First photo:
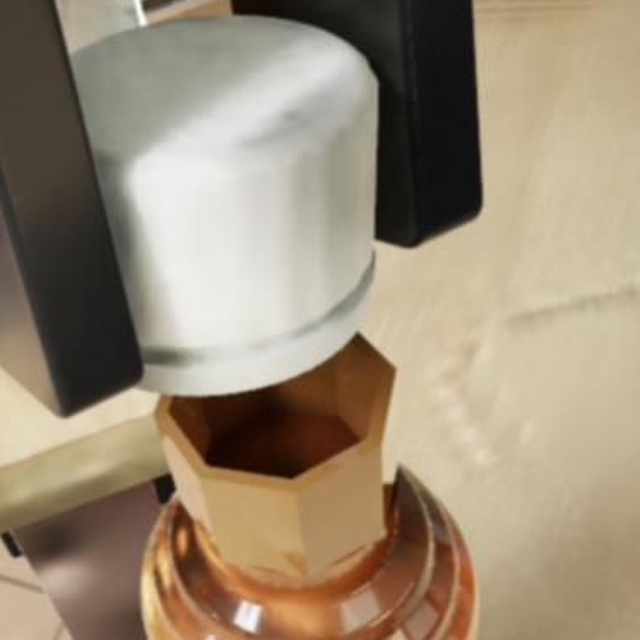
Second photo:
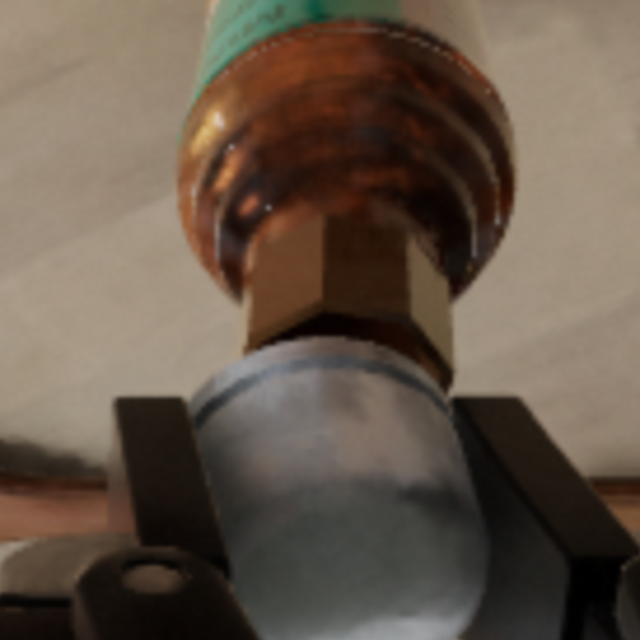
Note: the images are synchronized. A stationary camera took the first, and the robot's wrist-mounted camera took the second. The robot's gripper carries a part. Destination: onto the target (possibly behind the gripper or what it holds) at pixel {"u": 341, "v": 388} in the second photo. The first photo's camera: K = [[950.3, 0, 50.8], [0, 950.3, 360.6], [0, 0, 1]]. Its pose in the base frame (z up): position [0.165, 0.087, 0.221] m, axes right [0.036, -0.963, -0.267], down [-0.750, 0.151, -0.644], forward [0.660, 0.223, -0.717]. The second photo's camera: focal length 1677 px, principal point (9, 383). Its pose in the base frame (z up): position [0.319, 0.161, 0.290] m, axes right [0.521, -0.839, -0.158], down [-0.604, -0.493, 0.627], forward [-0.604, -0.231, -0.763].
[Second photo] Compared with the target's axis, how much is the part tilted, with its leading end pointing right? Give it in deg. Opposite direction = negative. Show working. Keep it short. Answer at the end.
Leading end at (309, 455)
20 mm back along its center line: (343, 590)
If it were straight, that would be at (304, 597)
The difference has a component of 38.2 px right
At about 11.03 px/mm, that's 38.2 / 11.03 = 3.5 mm
Its tail end leans asin(3.5 / 20) = 10° that way, so its leading end points left
=> -10
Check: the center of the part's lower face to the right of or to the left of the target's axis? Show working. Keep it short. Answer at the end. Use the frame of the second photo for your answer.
Leading end at (309, 455), target at (341, 388)
Gap along the axis ≈ 15.4 mm
Pushed straight on, it lands at (312, 362)
Its miss has a component of 29.4 px left
Scale that way ≈ 9.33 px/mm
Offset = 29.4 / 9.33 = 3.2 mm
=> Left
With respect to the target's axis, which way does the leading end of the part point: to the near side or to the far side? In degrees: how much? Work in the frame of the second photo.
2° to the far side
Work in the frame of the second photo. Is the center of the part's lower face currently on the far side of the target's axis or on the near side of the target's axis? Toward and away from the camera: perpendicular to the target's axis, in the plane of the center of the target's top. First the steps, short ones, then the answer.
The second photo: leading end at (309, 455), target at (341, 388)
The first photo: leading end at (202, 287), target at (272, 392)
Let g be the gap along the axis, d the offset away from the second photo's camera, and s the offset to the right in the second photo
s ≈ -3.2 mm
In the second photo it looks 6.8 mm out along the axis: 0.63 g + 0.78 d + 0.01 s = 6.8
In the first photo it looks 10.4 mm out along the axis: 0.63 g - 0.62 d + 0.47 s = 10.4
Solving: g = 15.3 mm, d = -3.6 mm
=> Near side
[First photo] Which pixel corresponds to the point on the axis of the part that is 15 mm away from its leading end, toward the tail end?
(193, 138)
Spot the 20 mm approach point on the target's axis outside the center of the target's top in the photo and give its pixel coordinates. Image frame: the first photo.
(249, 247)
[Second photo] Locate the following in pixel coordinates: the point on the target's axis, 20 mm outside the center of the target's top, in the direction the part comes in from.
(340, 513)
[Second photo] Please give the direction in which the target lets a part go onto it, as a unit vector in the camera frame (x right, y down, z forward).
[0.16, -0.63, 0.76]
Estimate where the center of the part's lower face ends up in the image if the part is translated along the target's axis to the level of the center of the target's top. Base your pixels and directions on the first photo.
(225, 391)
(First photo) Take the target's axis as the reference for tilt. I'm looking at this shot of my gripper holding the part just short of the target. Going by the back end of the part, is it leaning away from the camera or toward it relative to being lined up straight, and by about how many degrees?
Away from the camera, 8°
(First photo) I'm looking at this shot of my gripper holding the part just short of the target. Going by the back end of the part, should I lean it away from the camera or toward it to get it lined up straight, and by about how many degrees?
Toward the camera, 8°
